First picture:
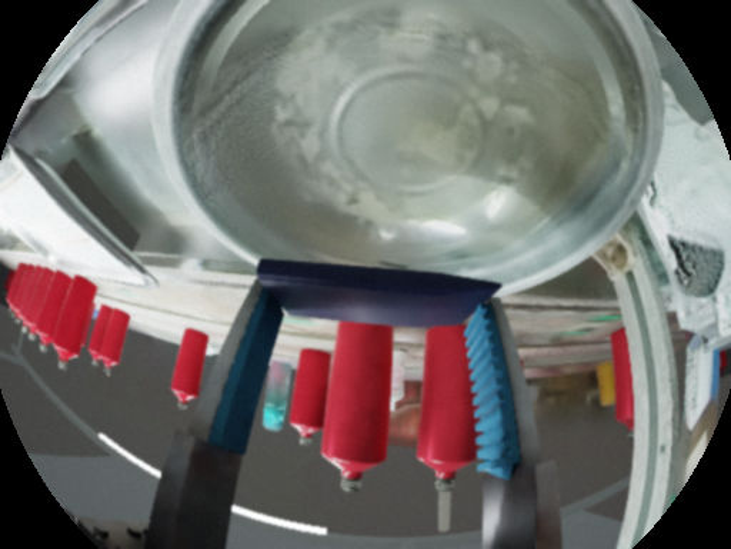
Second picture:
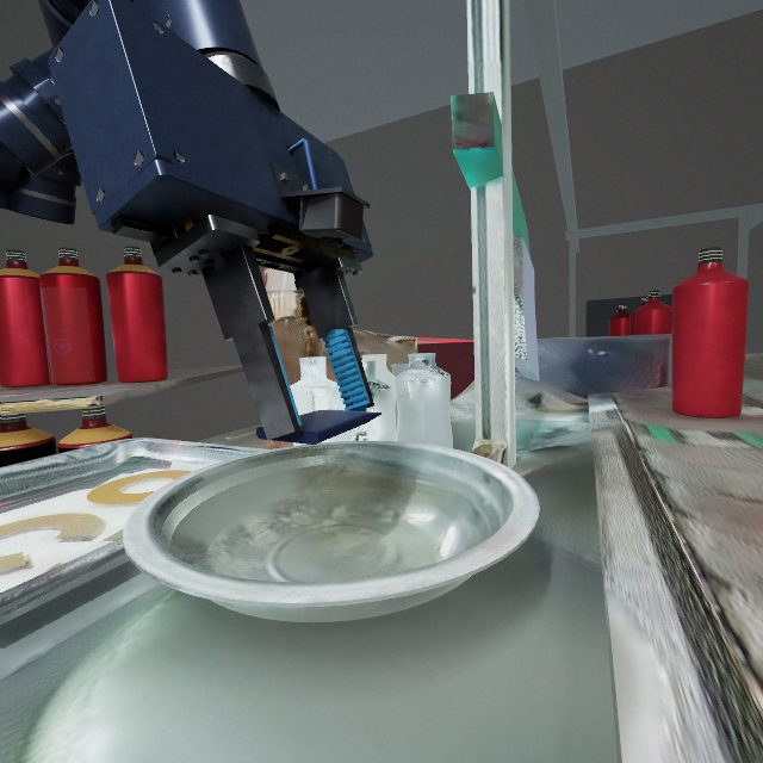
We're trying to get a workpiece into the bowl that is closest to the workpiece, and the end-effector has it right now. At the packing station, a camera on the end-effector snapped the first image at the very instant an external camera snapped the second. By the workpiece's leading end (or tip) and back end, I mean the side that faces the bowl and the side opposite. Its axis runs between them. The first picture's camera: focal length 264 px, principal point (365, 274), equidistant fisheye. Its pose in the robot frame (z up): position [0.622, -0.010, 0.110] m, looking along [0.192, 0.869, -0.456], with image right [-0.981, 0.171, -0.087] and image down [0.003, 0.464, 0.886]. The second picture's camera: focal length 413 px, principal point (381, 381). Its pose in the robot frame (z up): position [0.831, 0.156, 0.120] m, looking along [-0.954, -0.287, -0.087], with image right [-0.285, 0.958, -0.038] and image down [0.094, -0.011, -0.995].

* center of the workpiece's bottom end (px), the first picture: (368, 291)
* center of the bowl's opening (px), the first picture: (411, 210)
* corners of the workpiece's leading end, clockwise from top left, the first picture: (261, 255), (478, 273), (444, 315), (293, 302)
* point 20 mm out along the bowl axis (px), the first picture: (411, 254)
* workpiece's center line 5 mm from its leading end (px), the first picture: (366, 306)
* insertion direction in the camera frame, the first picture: [0.09, -0.89, 0.46]
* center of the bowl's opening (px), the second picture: (342, 487)
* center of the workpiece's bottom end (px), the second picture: (321, 429)
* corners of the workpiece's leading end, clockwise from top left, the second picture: (257, 438), (324, 417), (376, 420), (318, 445)
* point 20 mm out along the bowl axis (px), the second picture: (340, 452)
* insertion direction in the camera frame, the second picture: [0.04, 1.00, 0.09]
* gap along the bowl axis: 36.0 mm
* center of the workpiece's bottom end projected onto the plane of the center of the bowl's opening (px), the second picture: (325, 495)
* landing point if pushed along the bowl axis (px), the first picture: (375, 203)
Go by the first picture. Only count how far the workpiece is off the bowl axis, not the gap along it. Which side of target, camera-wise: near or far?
Near.
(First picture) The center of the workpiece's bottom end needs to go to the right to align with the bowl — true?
yes
